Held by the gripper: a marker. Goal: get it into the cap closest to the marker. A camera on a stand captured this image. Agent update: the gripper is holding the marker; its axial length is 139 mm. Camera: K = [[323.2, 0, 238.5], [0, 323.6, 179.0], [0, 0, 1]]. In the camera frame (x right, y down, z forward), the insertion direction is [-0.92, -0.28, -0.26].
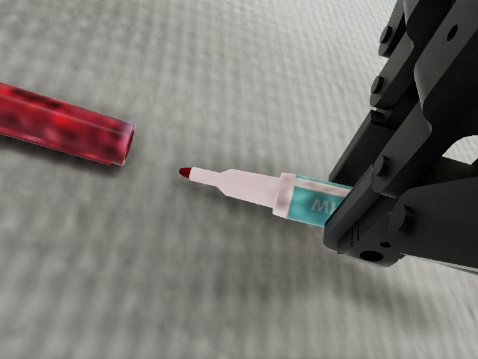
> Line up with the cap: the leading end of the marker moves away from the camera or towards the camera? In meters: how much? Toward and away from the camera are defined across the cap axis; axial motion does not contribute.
Can't tell exactly from this view: probably between 0.0090 m towards and 0.0090 m away. A closer look or another angle would help.

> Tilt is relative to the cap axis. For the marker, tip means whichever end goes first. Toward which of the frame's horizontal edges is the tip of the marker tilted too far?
Toward the bottom edge

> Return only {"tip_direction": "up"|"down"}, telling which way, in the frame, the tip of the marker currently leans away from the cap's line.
{"tip_direction": "down"}

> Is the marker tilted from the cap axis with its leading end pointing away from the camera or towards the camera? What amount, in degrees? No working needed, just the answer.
21.0° away

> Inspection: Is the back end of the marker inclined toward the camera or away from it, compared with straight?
The back end is inclined 21.0° toward the camera.

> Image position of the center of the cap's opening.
[129, 145]

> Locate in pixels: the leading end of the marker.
[180, 170]

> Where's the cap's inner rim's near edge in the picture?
[128, 144]

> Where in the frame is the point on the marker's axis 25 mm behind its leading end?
[244, 185]

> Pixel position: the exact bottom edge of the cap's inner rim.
[124, 160]

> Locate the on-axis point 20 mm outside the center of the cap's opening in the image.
[183, 161]

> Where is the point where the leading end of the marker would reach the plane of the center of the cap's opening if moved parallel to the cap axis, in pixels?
[126, 154]

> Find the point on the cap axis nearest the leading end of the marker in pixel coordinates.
[183, 161]
